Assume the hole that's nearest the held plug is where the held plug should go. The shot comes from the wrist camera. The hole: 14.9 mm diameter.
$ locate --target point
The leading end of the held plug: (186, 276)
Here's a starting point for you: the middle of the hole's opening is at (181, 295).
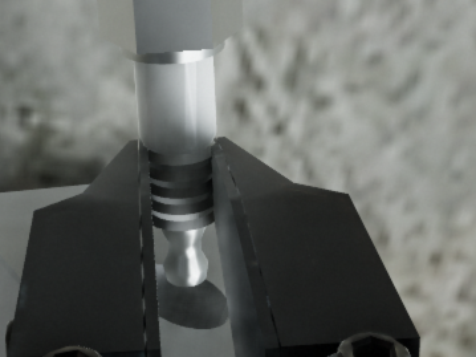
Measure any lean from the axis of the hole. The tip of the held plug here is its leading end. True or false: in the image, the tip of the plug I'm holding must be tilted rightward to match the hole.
False

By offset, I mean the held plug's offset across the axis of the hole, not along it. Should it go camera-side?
No.

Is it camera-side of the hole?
Yes.

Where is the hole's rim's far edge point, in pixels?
(190, 271)

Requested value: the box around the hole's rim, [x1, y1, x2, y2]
[130, 264, 230, 329]

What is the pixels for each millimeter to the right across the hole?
7.0

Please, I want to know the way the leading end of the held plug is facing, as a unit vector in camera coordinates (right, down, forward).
[0.07, 0.94, 0.33]

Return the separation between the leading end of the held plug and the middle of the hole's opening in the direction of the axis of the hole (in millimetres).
3.6 mm

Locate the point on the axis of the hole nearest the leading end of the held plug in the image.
(189, 274)

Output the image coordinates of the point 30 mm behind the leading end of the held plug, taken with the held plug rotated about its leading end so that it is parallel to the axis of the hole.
(257, 86)

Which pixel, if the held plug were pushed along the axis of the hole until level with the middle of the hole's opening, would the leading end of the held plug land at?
(178, 297)
